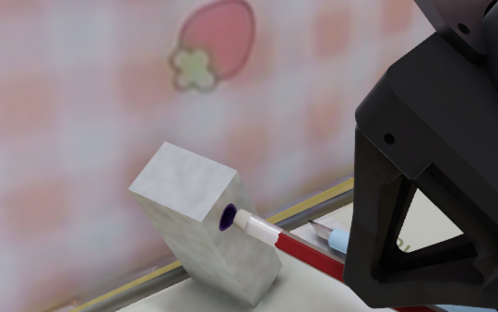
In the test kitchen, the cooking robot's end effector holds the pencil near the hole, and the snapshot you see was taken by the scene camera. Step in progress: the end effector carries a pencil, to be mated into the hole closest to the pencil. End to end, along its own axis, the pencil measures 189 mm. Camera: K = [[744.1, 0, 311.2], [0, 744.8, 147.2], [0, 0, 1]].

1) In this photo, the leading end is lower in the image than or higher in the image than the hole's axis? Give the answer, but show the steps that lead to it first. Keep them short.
Leading end at (237, 216), hole at (228, 217)
Gap along the axis ≈ 2.7 mm
Pushed straight in, it lands at (231, 214)
Its miss has a component of 4.4 px up in the image
Scale that way ≈ 2.79 px/mm
Offset = 4.4 / 2.79 = 1.6 mm
Answer: higher
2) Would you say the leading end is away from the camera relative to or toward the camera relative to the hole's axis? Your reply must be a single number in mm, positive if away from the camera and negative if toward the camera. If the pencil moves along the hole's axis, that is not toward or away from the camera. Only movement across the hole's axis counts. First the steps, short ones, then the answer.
Leading end at (237, 216), hole at (228, 217)
Gap along the axis ≈ 2.7 mm
Pushed straight in, it lands at (231, 214)
Its miss has a component of 2.1 px away from the camera
Scale that way ≈ 1.37 px/mm
Offset = 2.1 / 1.37 = 1.5 mm
Answer: 1.5
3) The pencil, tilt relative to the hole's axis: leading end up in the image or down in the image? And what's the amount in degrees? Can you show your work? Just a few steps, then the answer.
Leading end at (237, 216)
50 mm back along its center line: (357, 278)
If it were straight, that would be at (358, 269)
The difference has a component of 8.6 px down in the image
At about 3.04 px/mm, that's 8.6 / 3.04 = 2.8 mm
Its tail end leans asin(2.8 / 50) = 3° that way, so its leading end points up in the image
Answer: up, 3°
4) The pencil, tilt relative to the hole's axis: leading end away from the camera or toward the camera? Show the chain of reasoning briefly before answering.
Leading end at (237, 216)
50 mm back along its center line: (357, 278)
If it were straight, that would be at (358, 269)
The difference has a component of 2.1 px away from the camera
At about 0.99 px/mm, that's 2.1 / 0.99 = 2.1 mm
Its tail end leans asin(2.1 / 50) = 2° that way, so its leading end points toward the camera
Answer: toward
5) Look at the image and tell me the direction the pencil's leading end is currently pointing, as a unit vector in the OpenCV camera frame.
[-0.84, -0.37, 0.40]
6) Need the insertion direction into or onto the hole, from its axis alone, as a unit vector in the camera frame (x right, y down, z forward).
[-0.85, -0.31, 0.44]
